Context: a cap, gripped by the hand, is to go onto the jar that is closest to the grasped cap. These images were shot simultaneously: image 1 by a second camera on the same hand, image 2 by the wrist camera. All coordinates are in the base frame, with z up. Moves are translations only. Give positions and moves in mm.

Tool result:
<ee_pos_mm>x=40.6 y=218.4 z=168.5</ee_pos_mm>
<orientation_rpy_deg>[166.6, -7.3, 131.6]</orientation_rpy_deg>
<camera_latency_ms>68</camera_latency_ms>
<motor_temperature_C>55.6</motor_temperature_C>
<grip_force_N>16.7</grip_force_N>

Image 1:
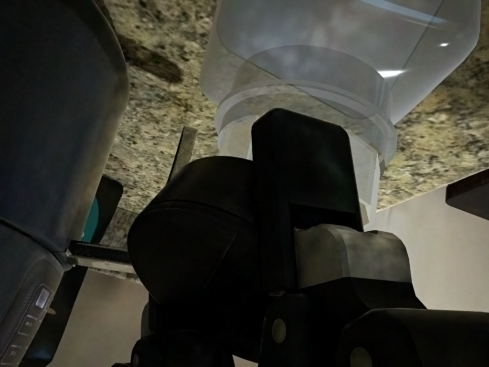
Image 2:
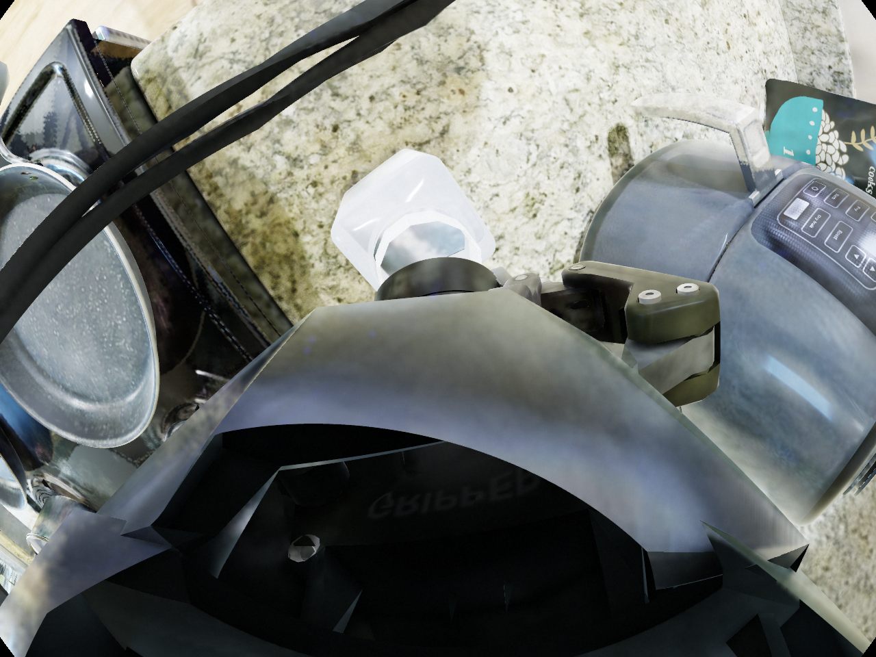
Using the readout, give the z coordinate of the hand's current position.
168.5 mm
